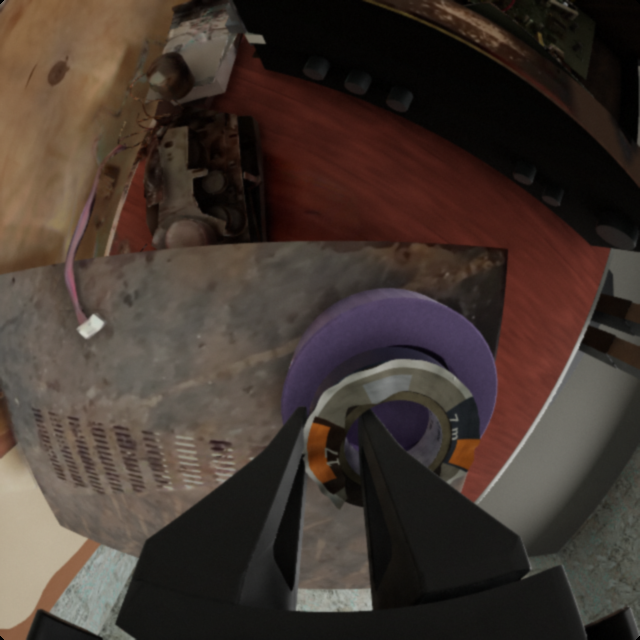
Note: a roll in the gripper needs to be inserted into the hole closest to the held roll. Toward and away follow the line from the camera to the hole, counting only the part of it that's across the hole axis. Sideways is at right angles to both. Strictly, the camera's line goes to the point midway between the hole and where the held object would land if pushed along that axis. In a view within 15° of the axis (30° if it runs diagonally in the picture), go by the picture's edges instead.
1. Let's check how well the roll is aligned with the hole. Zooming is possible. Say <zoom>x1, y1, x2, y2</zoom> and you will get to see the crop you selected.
<zoom>240, 190, 540, 490</zoom>
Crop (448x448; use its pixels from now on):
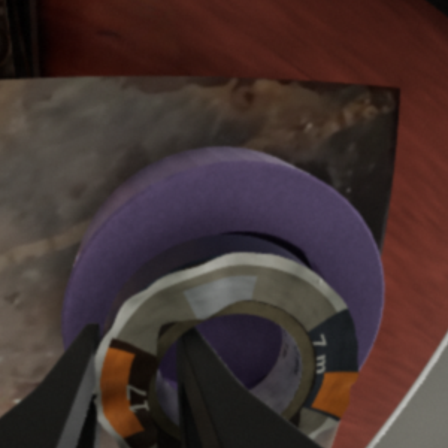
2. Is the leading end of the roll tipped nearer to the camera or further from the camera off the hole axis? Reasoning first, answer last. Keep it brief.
Leading end at (219, 346)
10 mm back along its center line: (225, 365)
If it were straight, that would be at (225, 367)
The difference has a component of 2.4 px nearer to the camera
At about 3.25 px/mm, that's 2.4 / 3.25 = 0.7 mm
Its back end leans asin(0.7 / 10) = 4° that way, so its leading end points further from the camera
So: Further
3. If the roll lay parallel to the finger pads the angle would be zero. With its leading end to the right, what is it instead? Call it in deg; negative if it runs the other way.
1
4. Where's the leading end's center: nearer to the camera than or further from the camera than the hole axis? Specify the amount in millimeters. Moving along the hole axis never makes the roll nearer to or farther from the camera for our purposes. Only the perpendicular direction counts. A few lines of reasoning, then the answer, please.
Leading end at (219, 346), hole at (233, 331)
Gap along the axis ≈ 15.6 mm
Pushed straight in, it lands at (210, 318)
Its miss has a component of 20.0 px nearer to the camera
Scale that way ≈ 2.86 px/mm
Offset = 20.0 / 2.86 = 7.0 mm
So: 7.0 mm nearer
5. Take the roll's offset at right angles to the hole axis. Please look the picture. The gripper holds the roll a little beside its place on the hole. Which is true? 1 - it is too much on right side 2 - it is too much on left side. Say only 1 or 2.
2
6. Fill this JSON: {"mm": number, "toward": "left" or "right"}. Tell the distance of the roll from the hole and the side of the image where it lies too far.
{"mm": 5.0, "toward": "left"}
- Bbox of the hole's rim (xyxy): [127, 231, 331, 412]
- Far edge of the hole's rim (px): (257, 405)
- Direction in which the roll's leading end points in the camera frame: [0.05, -0.15, 0.99]
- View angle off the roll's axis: 29°
